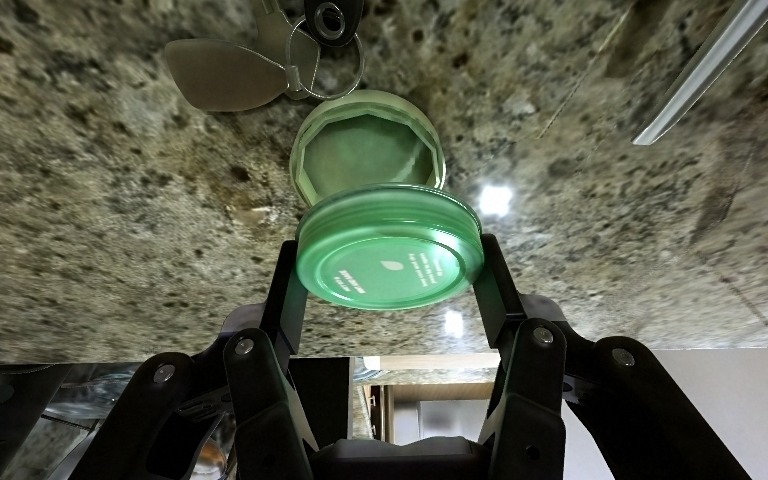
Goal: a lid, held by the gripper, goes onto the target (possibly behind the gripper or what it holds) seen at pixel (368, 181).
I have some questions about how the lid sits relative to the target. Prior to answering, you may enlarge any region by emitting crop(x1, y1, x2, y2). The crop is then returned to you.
crop(260, 20, 550, 310)
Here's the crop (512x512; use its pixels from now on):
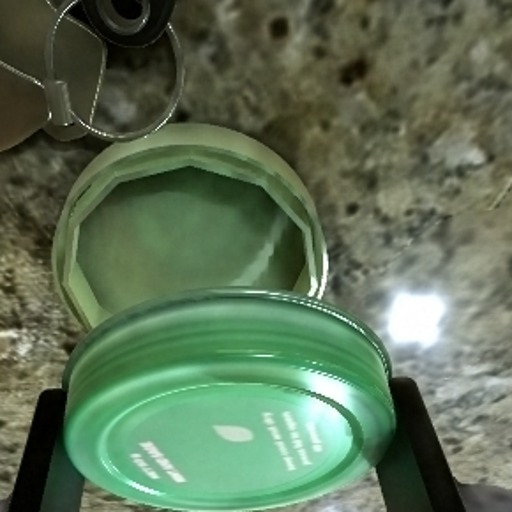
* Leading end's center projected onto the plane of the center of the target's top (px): (223, 319)
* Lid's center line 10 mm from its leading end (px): (229, 437)
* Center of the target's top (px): (191, 285)
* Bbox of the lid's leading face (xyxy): [62, 283, 391, 467]
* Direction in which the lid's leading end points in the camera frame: [-0.03, -0.83, 0.56]

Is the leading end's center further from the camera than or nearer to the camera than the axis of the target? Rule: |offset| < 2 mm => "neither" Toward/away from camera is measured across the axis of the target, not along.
Further
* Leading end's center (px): (227, 398)

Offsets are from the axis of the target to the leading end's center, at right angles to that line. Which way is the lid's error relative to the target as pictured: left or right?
Right

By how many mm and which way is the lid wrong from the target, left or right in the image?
8.2 mm right
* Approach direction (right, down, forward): [-0.02, -0.74, 0.68]
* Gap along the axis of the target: 27.7 mm
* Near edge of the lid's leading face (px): (232, 283)

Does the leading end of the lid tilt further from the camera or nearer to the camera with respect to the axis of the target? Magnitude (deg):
9° nearer

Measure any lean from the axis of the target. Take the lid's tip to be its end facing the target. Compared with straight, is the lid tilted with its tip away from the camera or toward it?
It's tilted with its tip toward the camera.
